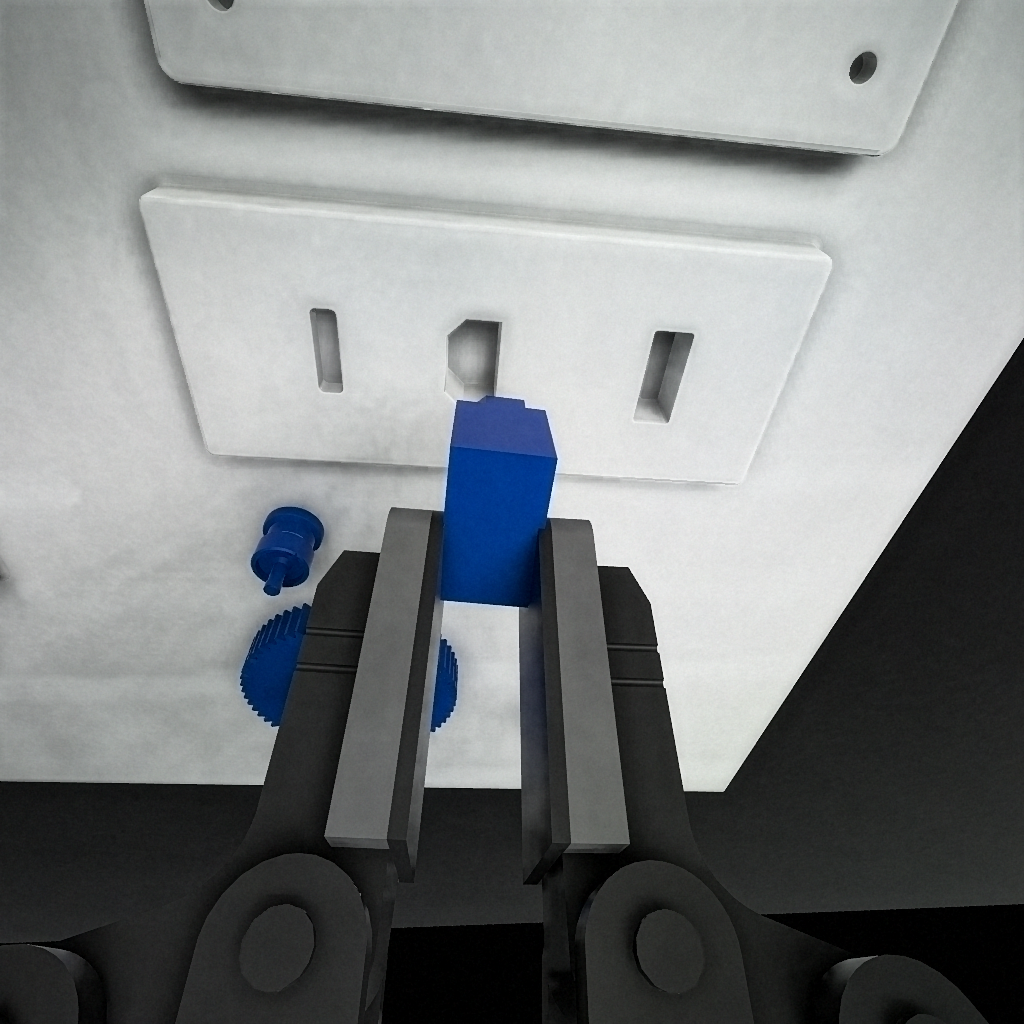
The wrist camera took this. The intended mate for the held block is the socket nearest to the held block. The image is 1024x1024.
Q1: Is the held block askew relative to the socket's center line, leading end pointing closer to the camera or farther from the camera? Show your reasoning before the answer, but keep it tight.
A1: If it were straight, the held block would be seen about 33° from end-on
It's seen about 23° from end-on
Its back end leans 33 - 23 = 10° closer to the camera, so its leading end points farther from the camera
Answer: farther
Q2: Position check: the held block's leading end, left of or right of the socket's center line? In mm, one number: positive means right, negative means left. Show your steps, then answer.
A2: Leading end at [492, 447], socket at [472, 367]
Gap along the axis ≈ 27.5 mm
Pushed straight in, it lands at [491, 368]
Its miss has a component of 19.3 px right
Scale that way ≈ 5.23 px/mm
Offset = 19.3 / 5.23 = 3.7 mm
Answer: 3.7
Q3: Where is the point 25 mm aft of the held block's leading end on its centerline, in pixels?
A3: [493, 528]
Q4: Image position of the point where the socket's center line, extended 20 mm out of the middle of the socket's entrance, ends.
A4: [469, 422]
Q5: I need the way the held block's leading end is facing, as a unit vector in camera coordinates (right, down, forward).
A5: [-0.03, -0.48, 0.88]
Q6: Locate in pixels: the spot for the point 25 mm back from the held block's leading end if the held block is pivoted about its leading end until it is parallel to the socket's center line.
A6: [492, 558]
